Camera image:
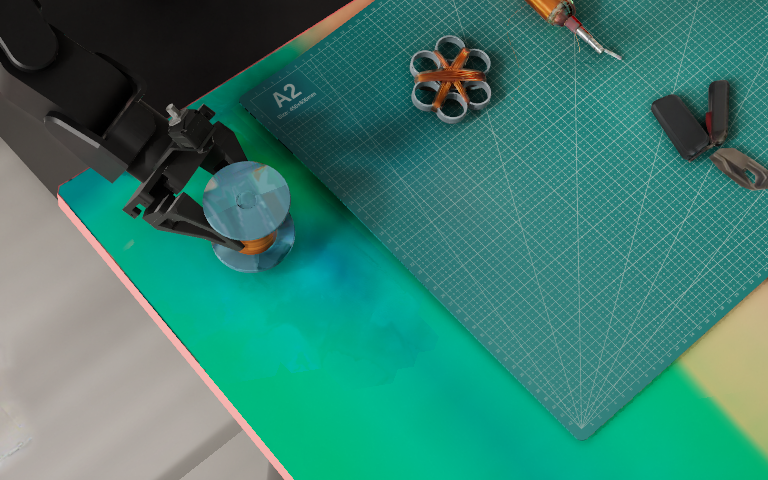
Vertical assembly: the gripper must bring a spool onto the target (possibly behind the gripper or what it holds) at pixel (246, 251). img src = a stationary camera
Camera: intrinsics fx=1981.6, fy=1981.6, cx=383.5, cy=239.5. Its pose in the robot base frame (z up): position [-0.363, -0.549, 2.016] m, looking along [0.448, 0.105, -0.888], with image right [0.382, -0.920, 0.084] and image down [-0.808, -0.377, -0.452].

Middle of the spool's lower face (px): [252, 234]
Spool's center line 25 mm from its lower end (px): [250, 222]
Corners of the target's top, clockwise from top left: [93, 238], [270, 122], [396, 265], [219, 389]
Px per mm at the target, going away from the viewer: 1.0
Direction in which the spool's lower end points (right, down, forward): [0.01, 0.44, 0.90]
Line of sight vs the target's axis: 27 degrees
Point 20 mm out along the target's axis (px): [246, 240]
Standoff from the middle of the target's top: 22 mm
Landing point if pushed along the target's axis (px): [252, 246]
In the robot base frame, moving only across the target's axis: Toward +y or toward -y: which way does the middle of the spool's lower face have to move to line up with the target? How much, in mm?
3 mm +y
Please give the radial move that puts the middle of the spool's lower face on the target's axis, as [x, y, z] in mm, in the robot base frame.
[-6.9, 2.8, 0.0]
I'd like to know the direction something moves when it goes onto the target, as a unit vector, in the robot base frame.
[0.00, 0.00, -1.00]
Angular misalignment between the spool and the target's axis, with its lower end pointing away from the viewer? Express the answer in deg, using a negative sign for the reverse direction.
1
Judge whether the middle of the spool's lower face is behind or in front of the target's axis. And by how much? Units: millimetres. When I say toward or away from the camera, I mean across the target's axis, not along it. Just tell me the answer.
5 mm behind
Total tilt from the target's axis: 6 degrees
